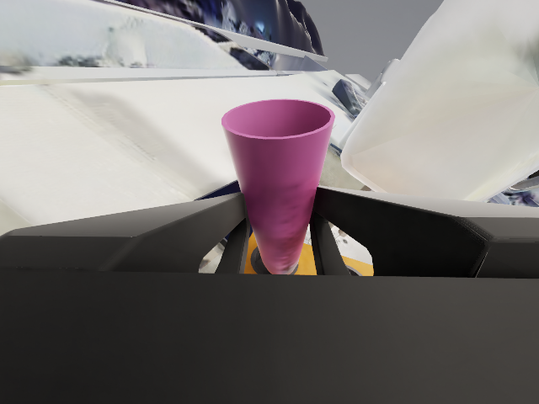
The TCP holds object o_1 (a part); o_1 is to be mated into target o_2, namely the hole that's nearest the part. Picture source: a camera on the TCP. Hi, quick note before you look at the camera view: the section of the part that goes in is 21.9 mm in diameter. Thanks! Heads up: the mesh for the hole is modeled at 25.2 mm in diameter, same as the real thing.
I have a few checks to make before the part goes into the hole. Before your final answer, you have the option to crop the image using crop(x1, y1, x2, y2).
crop(210, 180, 390, 360)
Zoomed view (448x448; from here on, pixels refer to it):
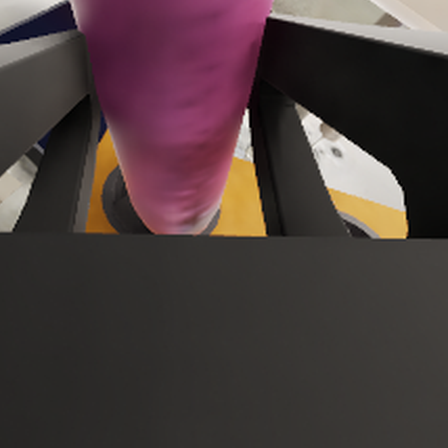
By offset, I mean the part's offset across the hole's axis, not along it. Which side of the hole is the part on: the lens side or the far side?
the lens side
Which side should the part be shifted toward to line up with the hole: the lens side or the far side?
the far side
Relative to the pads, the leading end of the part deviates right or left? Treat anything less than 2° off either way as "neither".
neither
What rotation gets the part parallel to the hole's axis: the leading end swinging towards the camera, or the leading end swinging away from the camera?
Towards
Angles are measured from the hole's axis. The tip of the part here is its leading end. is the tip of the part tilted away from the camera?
yes
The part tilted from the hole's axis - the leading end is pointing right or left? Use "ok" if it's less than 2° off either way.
Right
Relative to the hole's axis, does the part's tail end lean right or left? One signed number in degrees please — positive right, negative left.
-7
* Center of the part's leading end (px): (176, 207)
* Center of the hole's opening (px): (161, 198)
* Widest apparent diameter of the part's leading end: 76 px
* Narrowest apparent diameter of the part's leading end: 66 px
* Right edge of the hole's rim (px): (212, 209)
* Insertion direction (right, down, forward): [-0.10, 0.80, 0.59]
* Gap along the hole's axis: 0.39 cm
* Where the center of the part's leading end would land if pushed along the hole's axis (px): (174, 217)
